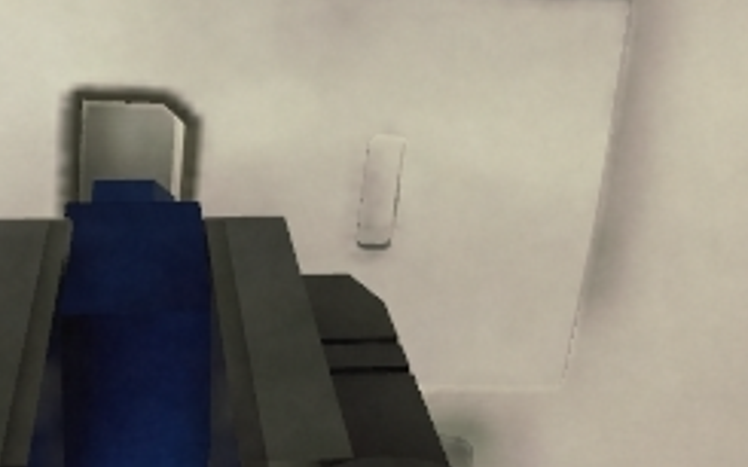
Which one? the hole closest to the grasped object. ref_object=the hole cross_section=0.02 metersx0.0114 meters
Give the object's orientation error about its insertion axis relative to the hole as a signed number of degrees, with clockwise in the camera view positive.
-4°
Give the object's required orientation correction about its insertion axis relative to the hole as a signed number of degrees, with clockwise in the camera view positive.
4°
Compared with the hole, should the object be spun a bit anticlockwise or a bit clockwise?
clockwise
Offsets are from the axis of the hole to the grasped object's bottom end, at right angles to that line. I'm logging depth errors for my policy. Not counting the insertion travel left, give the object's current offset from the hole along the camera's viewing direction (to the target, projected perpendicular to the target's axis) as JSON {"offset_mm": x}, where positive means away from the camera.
{"offset_mm": -2.5}
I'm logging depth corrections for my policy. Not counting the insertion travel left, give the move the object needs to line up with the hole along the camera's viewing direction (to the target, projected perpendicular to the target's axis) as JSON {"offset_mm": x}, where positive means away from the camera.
{"offset_mm": 2.5}
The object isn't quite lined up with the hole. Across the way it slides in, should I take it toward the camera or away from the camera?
away
